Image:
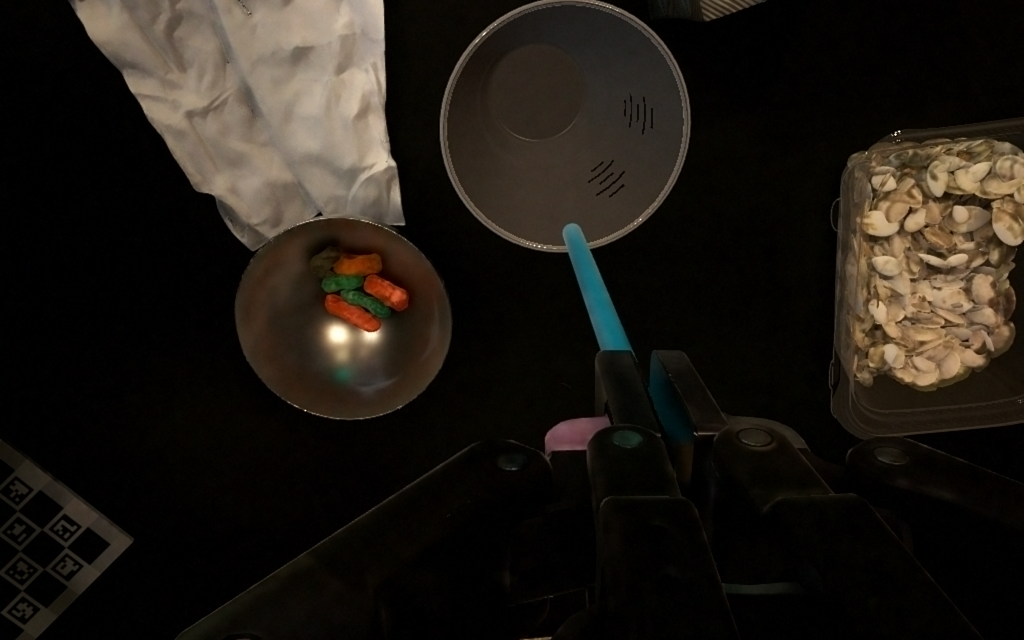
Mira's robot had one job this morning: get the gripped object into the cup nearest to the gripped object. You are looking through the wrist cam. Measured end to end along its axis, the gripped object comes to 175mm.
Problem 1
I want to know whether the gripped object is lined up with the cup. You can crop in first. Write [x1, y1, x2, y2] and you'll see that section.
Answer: [270, 0, 820, 550]
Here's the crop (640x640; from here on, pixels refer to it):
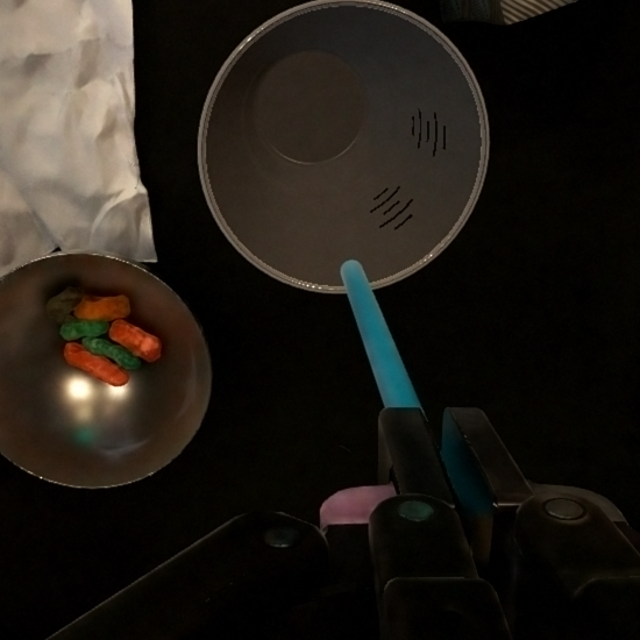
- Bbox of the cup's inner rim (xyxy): [205, 5, 483, 288]
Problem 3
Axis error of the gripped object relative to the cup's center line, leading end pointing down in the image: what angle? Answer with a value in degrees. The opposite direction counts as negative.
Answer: -1
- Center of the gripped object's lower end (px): [351, 269]
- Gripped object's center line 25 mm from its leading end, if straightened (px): [359, 290]
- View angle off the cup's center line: 9°
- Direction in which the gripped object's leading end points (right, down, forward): [-0.03, -0.36, 0.93]
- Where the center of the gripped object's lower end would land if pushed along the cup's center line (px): [342, 249]
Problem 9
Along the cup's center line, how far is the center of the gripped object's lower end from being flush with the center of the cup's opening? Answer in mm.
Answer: Can't tell exactly when looking along the axis: about 23 to 57 mm. A look from the side would help.
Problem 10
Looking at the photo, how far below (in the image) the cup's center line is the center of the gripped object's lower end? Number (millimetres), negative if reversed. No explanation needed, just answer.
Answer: +32.7
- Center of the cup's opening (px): [344, 153]
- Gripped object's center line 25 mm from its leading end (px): [359, 291]
